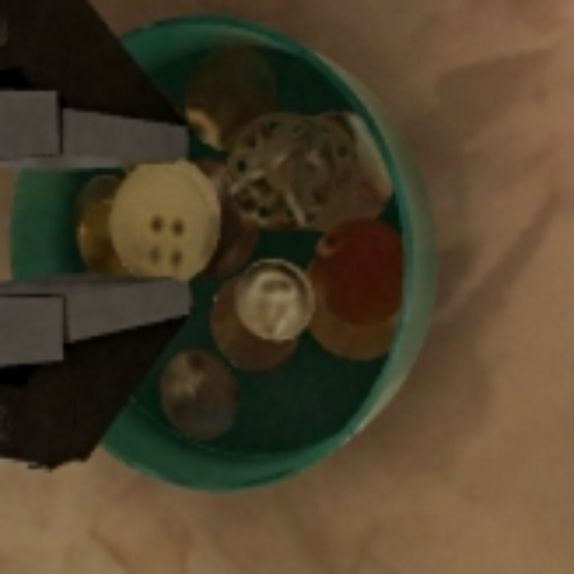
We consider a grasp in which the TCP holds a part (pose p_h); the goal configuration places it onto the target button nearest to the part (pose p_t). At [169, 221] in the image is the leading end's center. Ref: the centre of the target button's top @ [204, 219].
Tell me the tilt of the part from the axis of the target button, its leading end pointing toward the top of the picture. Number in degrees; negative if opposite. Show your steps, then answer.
Leading end at [169, 221]
10 mm back along its center line: [146, 222]
If it were straight, that would be at [134, 223]
The difference has a component of 0.6 px toward the top of the picture
At about 6.59 px/mm, that's 0.6 / 6.59 = 0.1 mm
Its tail end leans asin(0.1 / 10) = 1° that way, so its leading end points toward the bottom of the picture
=> -1

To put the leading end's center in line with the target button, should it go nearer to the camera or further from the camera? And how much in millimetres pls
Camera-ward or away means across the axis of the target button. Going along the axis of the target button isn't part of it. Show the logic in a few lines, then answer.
Leading end at [169, 221], target button at [204, 219]
Gap along the axis ≈ 27.0 mm
Pushed straight on, it lands at [246, 216]
Its miss has a component of 41.7 px nearer to the camera
Scale that way ≈ 4.59 px/mm
Offset = 41.7 / 4.59 = 9.1 mm
=> further, 9.1 mm

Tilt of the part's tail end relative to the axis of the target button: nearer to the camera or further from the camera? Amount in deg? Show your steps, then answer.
Leading end at [169, 221]
10 mm back along its center line: [146, 222]
If it were straight, that would be at [134, 223]
The difference has a component of 11.1 px nearer to the camera
At about 5.3 px/mm, that's 11.1 / 5.3 = 2.1 mm
Its tail end leans asin(2.1 / 10) = 12° that way, so its leading end points further from the camera
=> nearer, 12°
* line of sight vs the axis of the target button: 30°
